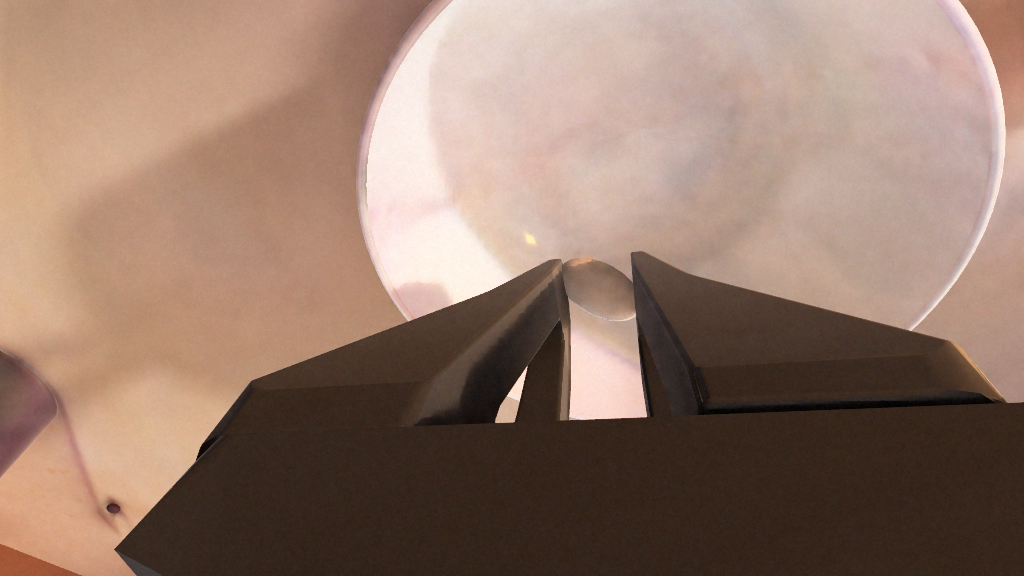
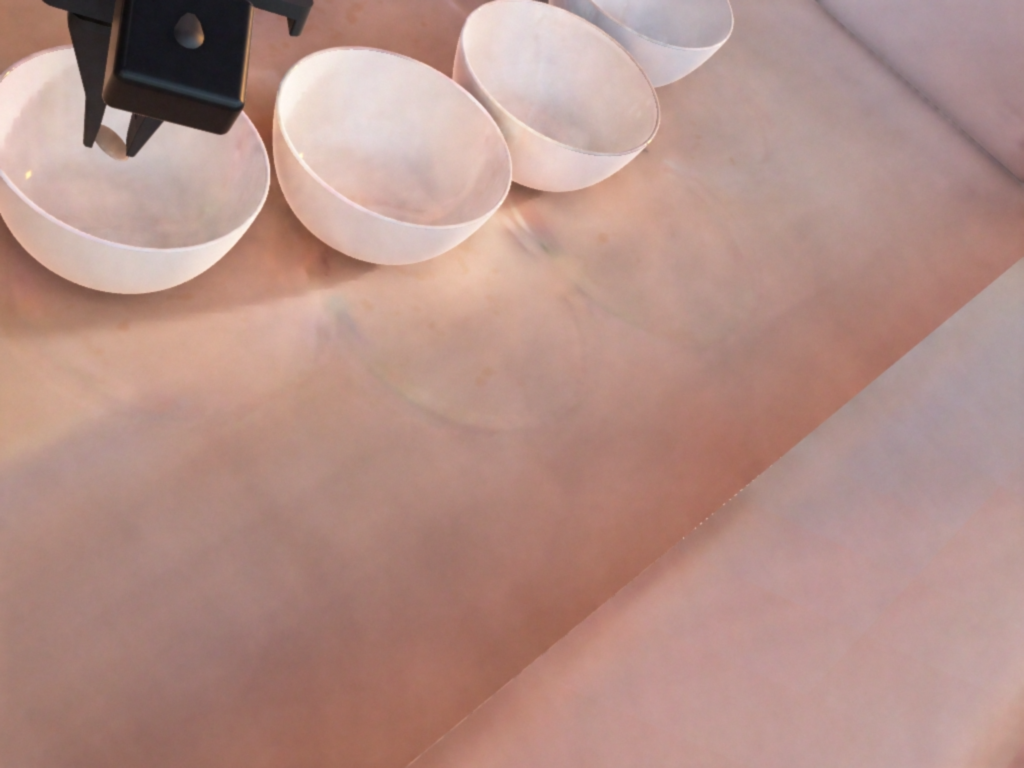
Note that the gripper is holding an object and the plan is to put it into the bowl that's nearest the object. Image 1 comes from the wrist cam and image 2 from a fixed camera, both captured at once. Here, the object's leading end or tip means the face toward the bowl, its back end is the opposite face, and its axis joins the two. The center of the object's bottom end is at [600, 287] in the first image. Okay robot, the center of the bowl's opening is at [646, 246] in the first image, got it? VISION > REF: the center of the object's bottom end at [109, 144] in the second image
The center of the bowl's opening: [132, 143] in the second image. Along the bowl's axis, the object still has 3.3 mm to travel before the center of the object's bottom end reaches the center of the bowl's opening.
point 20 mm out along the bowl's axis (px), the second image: [142, 108]
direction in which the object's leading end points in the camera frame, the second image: [-0.50, 0.57, 0.65]
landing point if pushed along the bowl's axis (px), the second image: [107, 150]
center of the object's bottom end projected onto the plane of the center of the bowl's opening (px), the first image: [600, 277]
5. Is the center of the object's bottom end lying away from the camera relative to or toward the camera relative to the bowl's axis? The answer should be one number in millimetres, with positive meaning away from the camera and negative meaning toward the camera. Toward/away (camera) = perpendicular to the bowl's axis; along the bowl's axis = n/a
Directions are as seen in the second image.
-8
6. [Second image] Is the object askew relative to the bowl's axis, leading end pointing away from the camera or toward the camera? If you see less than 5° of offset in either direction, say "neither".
neither
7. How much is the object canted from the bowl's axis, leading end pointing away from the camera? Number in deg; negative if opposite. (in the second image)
-1
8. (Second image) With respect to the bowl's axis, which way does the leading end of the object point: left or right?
left
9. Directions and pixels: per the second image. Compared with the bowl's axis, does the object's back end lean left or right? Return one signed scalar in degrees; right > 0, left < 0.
7
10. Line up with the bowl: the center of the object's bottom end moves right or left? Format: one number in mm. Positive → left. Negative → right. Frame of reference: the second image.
-9
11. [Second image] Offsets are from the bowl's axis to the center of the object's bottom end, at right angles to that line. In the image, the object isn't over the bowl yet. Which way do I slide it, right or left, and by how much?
Right, 9 mm
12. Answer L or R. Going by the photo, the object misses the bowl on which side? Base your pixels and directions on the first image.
L
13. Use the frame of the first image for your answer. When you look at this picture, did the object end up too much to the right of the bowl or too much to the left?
left
